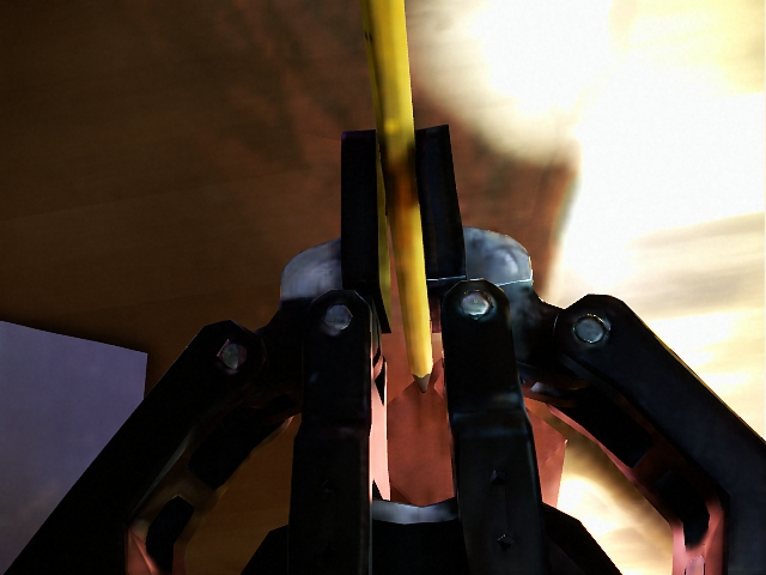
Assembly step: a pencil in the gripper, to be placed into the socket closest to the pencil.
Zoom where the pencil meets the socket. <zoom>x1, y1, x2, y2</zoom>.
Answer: <zoom>340, 300, 500, 460</zoom>
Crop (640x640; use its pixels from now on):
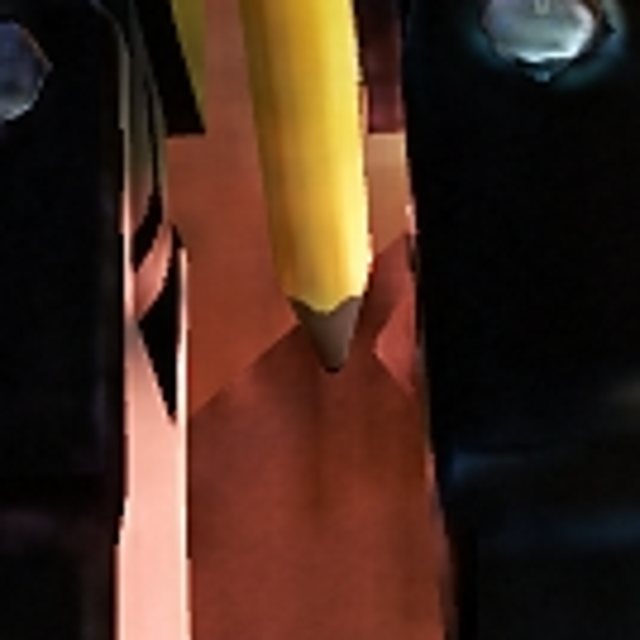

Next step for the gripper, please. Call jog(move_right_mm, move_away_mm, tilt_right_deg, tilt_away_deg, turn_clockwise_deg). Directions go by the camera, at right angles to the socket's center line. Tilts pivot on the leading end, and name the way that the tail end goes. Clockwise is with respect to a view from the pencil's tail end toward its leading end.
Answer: jog(9.6, 1.9, -1, 5, 0)
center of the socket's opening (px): (448, 343)
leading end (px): (332, 365)
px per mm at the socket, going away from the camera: 10.2
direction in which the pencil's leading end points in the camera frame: [0.10, 0.59, 0.80]
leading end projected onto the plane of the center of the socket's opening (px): (334, 373)
